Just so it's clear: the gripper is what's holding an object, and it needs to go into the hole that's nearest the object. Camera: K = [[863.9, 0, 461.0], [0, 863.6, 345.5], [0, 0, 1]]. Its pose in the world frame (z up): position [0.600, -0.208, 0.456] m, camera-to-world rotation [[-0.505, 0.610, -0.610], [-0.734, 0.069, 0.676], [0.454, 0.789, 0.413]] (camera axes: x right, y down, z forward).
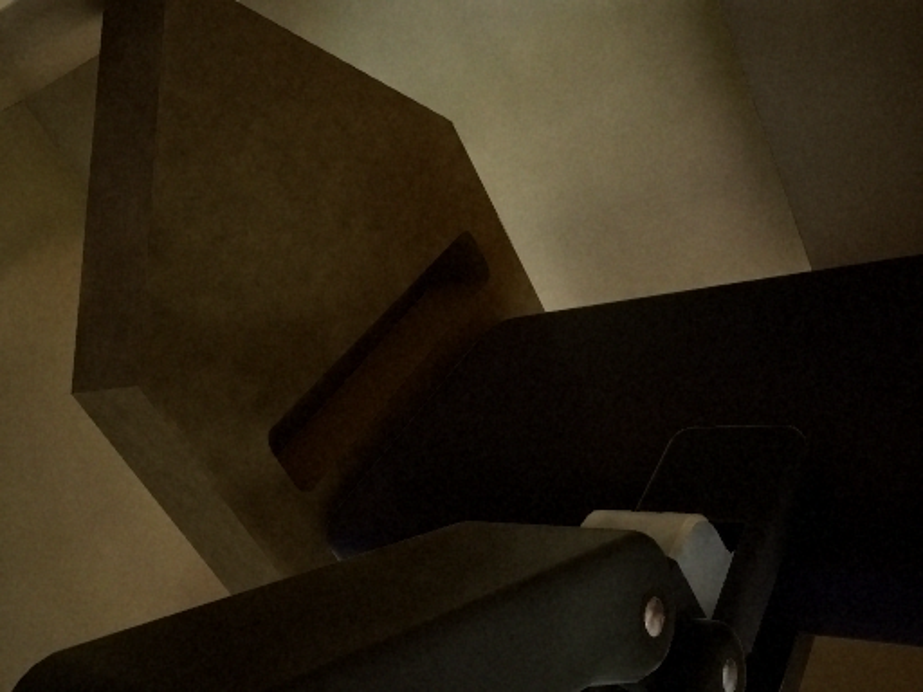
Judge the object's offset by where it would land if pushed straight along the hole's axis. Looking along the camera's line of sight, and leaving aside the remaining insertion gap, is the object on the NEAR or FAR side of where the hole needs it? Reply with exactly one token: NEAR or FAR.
FAR
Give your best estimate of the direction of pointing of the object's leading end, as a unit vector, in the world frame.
[0.03, 1.00, 0.01]
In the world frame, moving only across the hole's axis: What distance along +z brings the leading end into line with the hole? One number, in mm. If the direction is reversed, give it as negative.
-20
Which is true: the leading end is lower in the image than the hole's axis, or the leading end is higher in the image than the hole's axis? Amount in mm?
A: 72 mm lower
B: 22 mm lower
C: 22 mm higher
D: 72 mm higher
B
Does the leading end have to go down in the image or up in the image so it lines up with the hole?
Up
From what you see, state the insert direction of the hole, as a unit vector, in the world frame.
[0.04, 1.00, 0.00]
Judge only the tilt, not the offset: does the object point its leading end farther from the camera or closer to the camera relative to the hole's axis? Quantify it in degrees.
Farther, 1 deg
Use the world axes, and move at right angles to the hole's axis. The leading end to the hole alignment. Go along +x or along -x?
-x
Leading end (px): [421, 432]
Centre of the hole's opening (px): [396, 346]
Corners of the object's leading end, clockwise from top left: [485, 326], [503, 359], [343, 563], [317, 526]
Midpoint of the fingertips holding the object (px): [755, 479]
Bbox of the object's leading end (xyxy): [317, 326, 503, 563]
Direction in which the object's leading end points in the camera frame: [-0.74, 0.10, 0.66]
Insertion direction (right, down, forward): [-0.75, 0.09, 0.65]
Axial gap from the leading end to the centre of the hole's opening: 3 mm
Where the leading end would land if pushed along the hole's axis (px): [413, 432]
